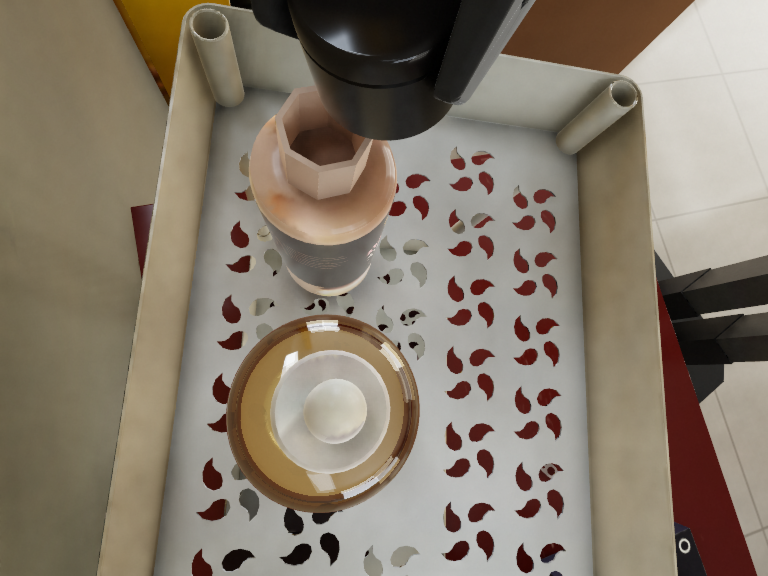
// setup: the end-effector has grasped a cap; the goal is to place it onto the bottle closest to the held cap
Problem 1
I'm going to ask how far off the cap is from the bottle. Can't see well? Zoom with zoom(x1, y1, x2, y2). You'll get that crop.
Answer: zoom(150, 0, 480, 330)
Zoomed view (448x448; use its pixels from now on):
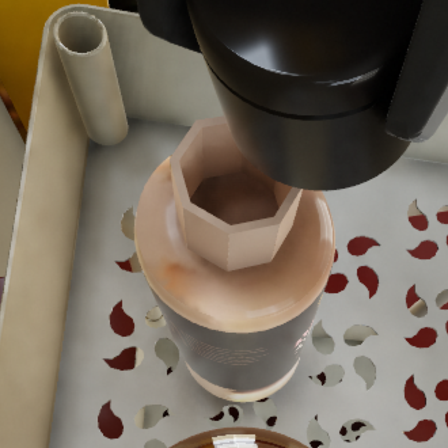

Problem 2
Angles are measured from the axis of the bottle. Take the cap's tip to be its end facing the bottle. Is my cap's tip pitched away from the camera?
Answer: Yes.

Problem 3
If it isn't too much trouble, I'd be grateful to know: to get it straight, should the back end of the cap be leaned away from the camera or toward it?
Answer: Away

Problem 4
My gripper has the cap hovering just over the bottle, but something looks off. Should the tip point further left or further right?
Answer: Further left.

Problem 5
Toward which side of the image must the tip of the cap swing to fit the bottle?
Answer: Left

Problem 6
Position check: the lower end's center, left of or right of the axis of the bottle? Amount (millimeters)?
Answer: right, 10 mm

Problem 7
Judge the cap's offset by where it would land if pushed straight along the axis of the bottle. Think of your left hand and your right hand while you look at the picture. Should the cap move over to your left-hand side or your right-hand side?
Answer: It should move over to the left-hand side.

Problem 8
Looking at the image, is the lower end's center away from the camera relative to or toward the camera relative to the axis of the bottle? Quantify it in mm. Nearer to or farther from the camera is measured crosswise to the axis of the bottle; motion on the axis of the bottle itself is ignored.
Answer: away, 1 mm
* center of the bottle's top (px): [238, 171]
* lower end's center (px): [322, 100]
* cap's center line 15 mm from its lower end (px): [321, 7]
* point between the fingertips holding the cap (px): [290, 90]
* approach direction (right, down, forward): [-0.17, 0.19, 0.97]

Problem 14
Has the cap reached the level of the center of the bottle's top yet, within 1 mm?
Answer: no
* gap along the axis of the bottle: 19 mm
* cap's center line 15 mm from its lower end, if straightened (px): [347, 8]
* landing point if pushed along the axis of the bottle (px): [302, 177]
